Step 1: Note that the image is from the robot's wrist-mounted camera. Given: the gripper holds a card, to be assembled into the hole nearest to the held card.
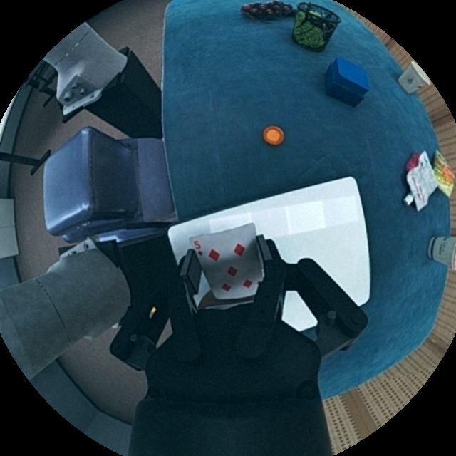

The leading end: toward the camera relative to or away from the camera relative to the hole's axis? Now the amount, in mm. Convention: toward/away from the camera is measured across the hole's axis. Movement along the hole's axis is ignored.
5.6 mm away

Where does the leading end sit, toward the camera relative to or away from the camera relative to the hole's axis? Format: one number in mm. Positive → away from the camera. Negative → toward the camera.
+5.6

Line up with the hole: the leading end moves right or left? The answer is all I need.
Left

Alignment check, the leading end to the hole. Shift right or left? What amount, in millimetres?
8.7 mm left

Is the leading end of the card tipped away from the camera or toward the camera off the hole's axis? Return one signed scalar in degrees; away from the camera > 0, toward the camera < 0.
+3.8
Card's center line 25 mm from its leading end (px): [236, 282]
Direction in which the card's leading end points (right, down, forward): [0.22, 0.84, 0.49]
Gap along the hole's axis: 7.6 mm
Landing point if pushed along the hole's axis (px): [241, 300]
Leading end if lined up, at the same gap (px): [234, 302]
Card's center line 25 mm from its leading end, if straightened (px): [236, 281]
